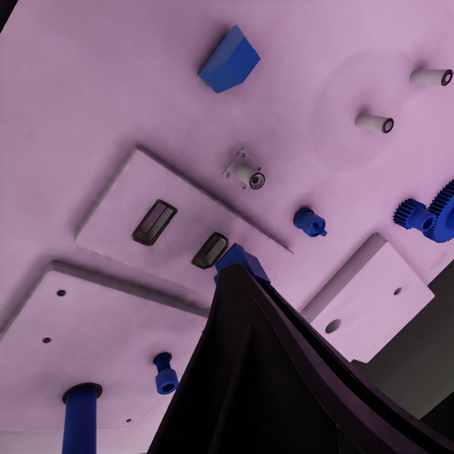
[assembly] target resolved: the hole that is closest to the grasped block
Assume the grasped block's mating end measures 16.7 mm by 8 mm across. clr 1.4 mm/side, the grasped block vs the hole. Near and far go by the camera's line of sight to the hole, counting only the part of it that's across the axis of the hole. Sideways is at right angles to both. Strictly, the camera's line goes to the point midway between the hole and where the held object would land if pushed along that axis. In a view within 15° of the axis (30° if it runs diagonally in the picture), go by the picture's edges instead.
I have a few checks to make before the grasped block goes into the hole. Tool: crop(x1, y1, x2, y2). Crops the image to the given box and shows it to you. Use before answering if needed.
crop(160, 200, 270, 310)
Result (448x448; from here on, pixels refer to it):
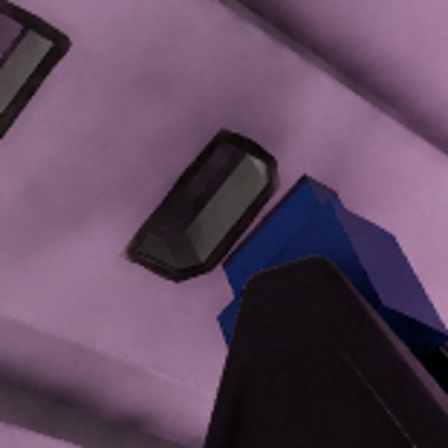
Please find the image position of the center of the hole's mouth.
(208, 211)
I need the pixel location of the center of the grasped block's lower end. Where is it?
(283, 230)
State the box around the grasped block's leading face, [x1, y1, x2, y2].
[225, 174, 336, 276]
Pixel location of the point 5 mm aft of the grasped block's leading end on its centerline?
(295, 255)
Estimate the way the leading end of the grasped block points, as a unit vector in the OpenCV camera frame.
[-0.29, -0.57, 0.77]
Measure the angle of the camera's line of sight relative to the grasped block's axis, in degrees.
46
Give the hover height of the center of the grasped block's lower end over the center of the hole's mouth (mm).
9.4
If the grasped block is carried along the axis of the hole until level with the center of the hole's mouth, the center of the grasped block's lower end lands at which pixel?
(256, 191)
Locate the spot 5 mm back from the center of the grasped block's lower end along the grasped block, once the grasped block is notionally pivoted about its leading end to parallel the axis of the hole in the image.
(299, 252)
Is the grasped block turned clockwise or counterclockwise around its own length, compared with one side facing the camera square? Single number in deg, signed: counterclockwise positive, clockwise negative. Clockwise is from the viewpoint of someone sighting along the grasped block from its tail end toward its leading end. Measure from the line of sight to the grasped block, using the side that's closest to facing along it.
29
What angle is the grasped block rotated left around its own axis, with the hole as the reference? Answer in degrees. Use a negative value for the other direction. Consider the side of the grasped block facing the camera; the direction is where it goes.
2
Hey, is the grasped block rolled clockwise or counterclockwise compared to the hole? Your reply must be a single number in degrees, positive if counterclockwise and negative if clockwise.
2
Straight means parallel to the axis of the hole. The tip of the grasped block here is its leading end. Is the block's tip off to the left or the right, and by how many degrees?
The right, 7°
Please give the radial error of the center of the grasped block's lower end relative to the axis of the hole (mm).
7.2
